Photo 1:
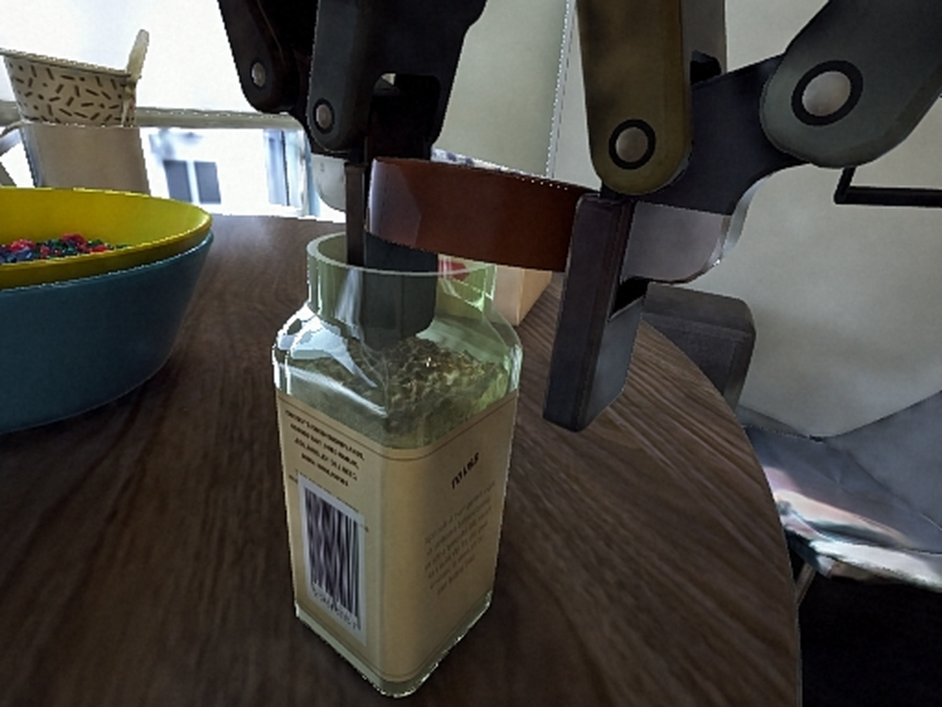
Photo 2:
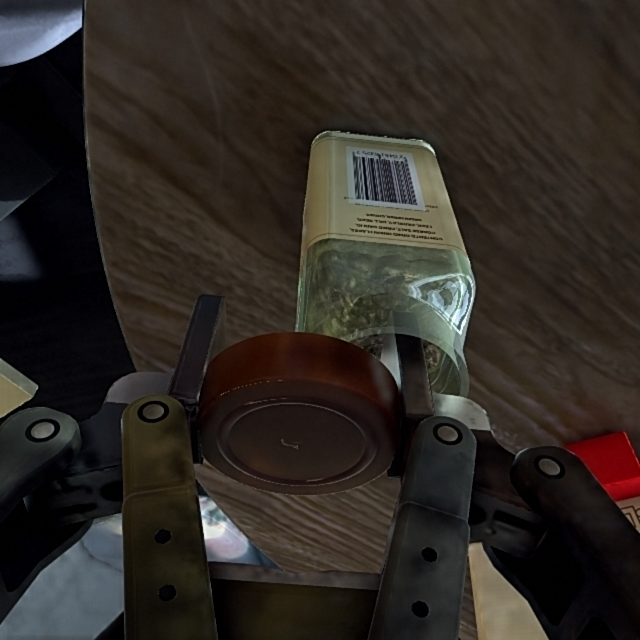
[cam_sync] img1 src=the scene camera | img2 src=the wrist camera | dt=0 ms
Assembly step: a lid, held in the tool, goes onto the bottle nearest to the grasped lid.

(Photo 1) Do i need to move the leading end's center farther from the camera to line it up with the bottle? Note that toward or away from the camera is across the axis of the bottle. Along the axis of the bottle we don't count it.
Yes
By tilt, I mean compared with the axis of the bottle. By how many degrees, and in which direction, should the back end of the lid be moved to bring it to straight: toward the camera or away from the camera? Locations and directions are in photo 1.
6°, toward the camera
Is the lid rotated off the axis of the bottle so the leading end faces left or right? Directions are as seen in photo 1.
Left
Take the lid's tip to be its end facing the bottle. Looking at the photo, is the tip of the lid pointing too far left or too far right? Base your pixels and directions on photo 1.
It's pointing too far left.
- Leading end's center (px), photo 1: (488, 246)
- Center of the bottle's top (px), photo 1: (404, 248)
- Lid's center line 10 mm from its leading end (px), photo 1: (497, 190)
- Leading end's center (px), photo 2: (299, 399)
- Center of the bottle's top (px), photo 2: (385, 390)
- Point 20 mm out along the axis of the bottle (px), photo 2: (392, 458)
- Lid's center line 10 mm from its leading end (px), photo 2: (297, 436)
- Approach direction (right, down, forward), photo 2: [0.01, -0.62, 0.79]
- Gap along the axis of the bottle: 4 mm
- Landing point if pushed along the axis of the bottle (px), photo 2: (300, 386)
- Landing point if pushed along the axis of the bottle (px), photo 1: (486, 268)
